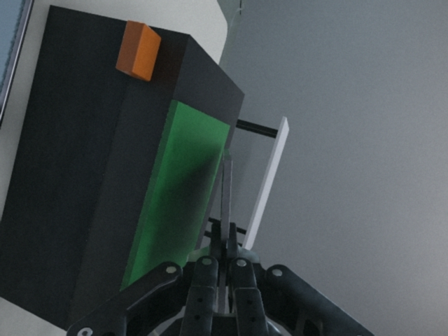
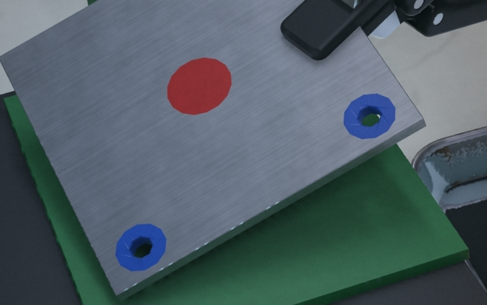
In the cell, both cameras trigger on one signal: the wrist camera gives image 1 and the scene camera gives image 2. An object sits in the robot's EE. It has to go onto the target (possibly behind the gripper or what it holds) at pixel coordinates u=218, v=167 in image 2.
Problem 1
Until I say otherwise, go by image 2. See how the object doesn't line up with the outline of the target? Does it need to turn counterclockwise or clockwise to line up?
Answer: clockwise

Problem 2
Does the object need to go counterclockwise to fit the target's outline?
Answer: No

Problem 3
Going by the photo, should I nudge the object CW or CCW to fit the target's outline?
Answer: Nudge it 3.2° CW.

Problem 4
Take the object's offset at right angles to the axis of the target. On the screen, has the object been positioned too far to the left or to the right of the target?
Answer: It has been positioned too far to the left.

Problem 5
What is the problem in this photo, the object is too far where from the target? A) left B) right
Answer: A

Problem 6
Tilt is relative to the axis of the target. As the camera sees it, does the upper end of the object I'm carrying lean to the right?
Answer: No

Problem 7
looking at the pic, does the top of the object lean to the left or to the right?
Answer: left

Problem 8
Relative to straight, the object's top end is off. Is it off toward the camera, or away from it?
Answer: toward

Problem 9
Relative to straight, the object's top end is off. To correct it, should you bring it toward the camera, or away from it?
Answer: away

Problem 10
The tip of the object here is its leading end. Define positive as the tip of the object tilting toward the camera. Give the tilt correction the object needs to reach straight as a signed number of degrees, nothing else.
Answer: 17.3

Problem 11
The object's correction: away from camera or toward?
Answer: Toward the camera.
